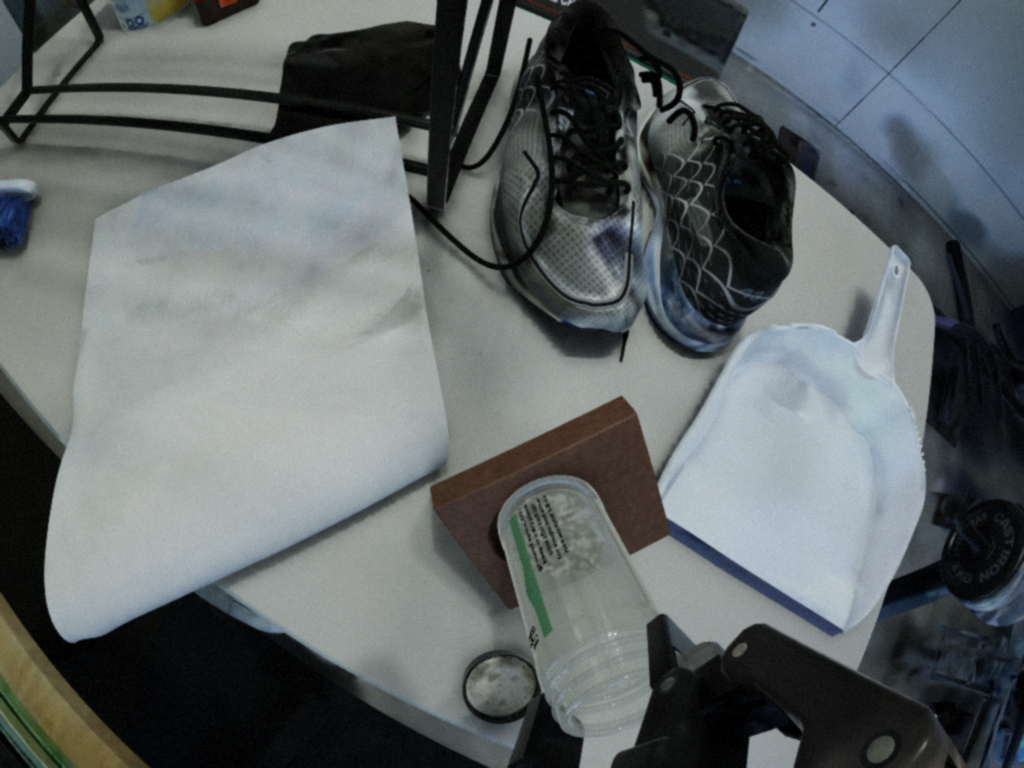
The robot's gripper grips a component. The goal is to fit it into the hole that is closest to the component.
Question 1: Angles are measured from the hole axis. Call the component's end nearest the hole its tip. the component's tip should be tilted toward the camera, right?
yes

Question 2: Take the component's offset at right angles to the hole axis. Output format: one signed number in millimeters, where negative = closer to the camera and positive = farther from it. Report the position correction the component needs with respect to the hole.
7.8

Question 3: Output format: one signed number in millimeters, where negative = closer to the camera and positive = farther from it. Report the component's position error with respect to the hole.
-7.8

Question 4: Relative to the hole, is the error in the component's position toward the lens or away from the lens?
Toward the lens

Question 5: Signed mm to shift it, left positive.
5.9 mm

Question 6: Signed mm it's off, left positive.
-5.9 mm
